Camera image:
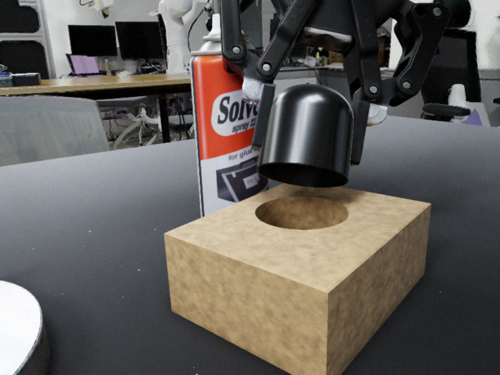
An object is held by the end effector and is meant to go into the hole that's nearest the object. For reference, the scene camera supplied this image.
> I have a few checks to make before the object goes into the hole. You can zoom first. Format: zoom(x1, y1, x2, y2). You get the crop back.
zoom(180, 50, 400, 270)
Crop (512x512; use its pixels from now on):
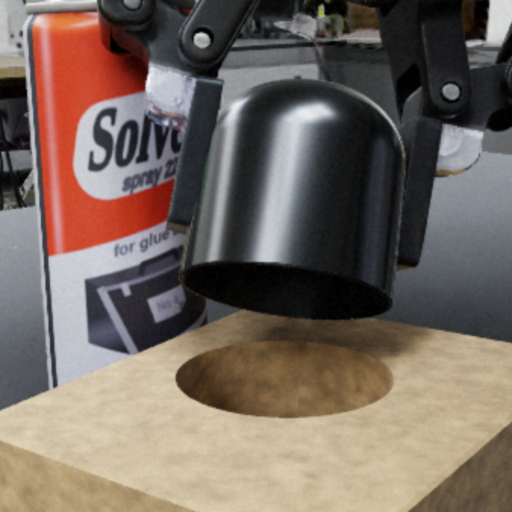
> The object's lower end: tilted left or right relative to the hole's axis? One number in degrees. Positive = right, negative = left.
-7
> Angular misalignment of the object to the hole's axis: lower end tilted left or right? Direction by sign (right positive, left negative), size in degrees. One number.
-7
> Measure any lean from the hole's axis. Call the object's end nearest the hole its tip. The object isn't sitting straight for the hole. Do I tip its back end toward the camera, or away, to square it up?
Toward
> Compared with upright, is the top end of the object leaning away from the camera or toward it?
away
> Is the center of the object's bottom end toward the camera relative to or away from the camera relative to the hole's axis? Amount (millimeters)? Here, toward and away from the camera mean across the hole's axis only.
toward, 0.5 mm
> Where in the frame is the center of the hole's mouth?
(283, 375)
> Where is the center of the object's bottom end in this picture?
(283, 294)
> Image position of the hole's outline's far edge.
(283, 340)
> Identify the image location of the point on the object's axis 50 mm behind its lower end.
(309, 107)
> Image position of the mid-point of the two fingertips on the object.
(285, 260)
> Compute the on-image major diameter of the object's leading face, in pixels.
215 px
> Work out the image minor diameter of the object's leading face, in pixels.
51 px
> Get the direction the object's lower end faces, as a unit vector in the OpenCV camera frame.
[-0.16, 0.97, -0.19]
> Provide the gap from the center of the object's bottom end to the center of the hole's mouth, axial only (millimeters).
21.7 mm
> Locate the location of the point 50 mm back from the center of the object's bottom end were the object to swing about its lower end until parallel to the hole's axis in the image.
(284, 87)
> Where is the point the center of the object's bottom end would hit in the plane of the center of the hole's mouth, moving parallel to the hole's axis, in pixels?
(283, 376)
